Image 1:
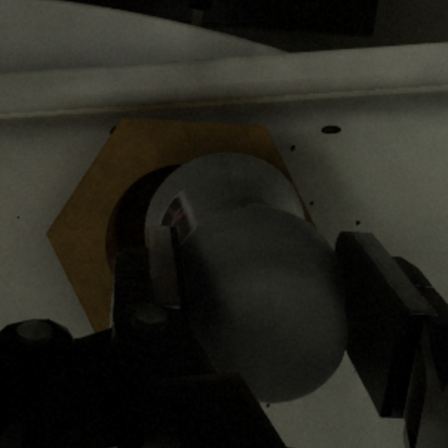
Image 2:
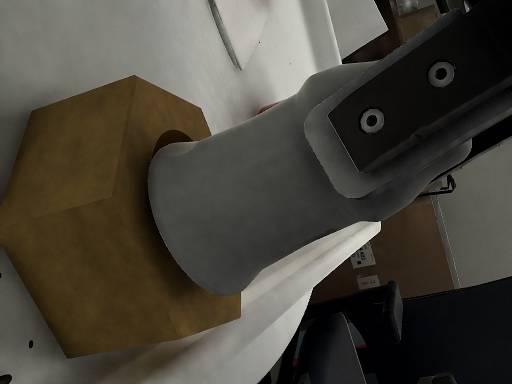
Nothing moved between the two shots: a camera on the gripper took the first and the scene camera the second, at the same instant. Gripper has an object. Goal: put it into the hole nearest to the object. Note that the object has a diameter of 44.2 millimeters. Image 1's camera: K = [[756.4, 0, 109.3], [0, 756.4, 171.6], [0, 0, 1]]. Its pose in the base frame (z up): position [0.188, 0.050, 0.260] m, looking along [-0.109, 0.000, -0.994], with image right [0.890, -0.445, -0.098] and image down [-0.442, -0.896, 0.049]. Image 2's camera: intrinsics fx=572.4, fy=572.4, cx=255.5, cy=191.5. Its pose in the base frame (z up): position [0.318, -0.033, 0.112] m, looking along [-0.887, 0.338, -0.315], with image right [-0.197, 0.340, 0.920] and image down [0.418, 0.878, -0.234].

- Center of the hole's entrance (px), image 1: [185, 244]
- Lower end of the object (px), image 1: [223, 229]
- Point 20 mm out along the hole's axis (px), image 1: [185, 255]
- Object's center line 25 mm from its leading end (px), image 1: [238, 260]
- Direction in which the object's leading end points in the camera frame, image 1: [0.00, -0.23, 0.97]
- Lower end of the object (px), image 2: [201, 220]
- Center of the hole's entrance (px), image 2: [193, 206]
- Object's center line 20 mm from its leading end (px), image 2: [262, 189]
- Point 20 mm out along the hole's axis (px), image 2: [255, 190]
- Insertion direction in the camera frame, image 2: [-0.92, 0.23, 0.31]
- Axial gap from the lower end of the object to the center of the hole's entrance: 6 mm
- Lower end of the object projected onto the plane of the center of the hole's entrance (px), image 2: [180, 225]
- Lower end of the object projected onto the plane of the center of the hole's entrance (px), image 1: [222, 226]
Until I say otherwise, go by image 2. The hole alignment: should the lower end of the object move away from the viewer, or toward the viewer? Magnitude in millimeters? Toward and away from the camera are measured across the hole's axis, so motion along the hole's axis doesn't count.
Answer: 11 mm away
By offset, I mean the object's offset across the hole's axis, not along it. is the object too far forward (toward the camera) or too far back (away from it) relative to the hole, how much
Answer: too far forward, 11 mm
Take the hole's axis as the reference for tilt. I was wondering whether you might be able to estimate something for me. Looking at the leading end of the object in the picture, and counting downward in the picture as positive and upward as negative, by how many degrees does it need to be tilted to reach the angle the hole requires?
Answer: -11°
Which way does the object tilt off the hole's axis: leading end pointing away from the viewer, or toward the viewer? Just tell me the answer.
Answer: Away
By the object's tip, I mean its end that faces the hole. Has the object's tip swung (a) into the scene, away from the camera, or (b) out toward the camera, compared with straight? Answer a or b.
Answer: a
